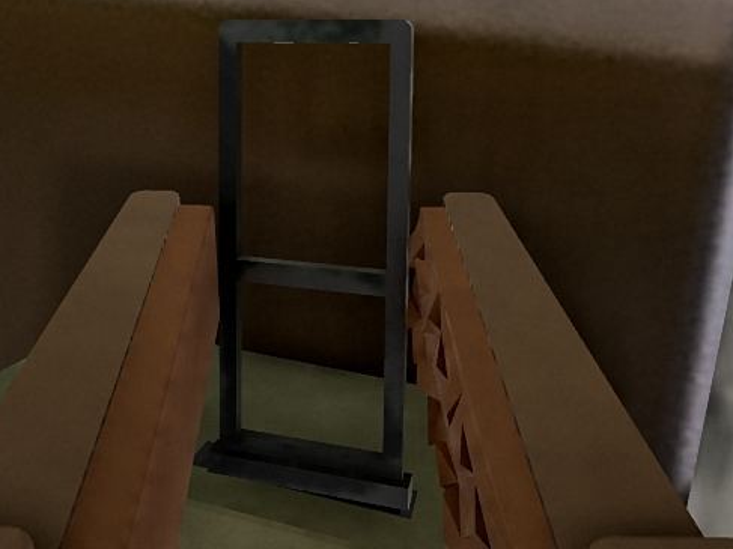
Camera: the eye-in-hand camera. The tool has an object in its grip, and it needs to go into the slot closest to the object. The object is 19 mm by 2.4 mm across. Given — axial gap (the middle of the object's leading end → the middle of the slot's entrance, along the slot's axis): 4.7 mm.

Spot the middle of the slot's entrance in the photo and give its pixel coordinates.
(301, 477)

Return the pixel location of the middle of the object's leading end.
(307, 483)

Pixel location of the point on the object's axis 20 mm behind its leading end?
(309, 271)

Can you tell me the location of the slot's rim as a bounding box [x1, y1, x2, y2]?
[197, 444, 406, 515]

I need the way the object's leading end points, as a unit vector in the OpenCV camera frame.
[-0.01, 1.00, 0.09]

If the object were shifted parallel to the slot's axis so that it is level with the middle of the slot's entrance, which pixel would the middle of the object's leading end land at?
(302, 532)

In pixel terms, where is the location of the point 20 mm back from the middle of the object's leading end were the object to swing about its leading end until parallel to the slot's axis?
(327, 269)

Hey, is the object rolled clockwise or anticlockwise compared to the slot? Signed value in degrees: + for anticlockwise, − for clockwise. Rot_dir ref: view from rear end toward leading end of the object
-1

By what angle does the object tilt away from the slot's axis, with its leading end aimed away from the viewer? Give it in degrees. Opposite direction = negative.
3

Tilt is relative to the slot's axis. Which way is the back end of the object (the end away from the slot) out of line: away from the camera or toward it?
Toward it

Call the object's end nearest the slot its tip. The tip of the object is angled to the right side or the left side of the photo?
It is angled to the right side.

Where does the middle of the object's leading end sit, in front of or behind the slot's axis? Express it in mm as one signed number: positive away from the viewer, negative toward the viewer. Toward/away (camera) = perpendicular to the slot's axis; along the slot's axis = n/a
-9.5

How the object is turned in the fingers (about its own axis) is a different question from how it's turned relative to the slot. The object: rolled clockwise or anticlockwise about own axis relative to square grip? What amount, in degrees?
16° clockwise
